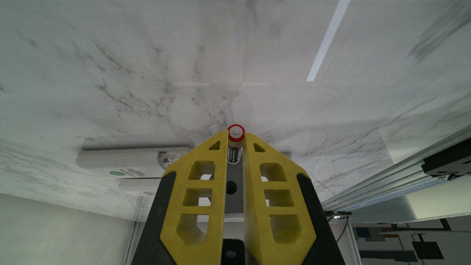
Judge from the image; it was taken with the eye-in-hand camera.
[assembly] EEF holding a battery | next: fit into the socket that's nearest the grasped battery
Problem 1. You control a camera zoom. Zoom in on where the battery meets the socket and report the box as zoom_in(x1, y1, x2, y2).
zoom_in(190, 120, 290, 220)
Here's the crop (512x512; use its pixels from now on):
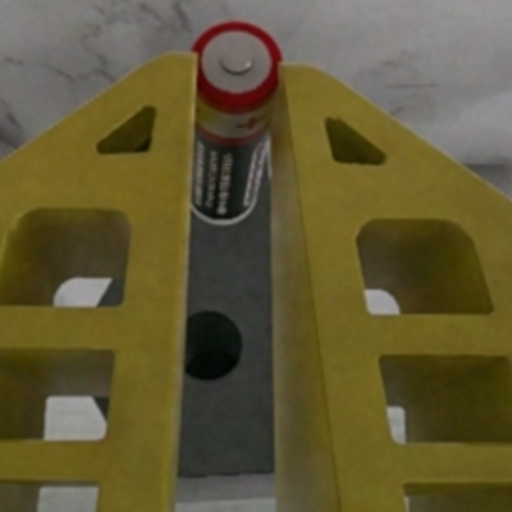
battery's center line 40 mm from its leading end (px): (234, 75)
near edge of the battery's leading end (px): (224, 226)
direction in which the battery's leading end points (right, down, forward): [-0.05, 0.44, 0.90]
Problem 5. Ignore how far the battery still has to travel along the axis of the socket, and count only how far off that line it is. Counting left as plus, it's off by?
-5 mm
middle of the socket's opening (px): (207, 345)
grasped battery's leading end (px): (221, 192)
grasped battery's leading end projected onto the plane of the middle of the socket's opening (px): (226, 273)
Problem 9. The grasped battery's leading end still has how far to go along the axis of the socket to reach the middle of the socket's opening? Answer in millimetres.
Hard to tell from nearly end-on: about 24 to 42 mm. A side view would help.
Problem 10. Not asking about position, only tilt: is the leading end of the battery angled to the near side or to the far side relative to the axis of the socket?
far side
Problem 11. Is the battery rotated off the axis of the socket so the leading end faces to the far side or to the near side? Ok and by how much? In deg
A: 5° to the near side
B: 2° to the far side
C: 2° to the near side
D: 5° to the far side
D
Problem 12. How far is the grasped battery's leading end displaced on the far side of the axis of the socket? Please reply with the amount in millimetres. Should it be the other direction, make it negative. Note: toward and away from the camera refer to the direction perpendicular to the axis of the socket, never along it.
12
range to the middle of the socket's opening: 17.3 cm
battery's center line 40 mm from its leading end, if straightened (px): (211, 50)
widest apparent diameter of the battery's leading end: 70 px
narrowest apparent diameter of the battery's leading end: 66 px
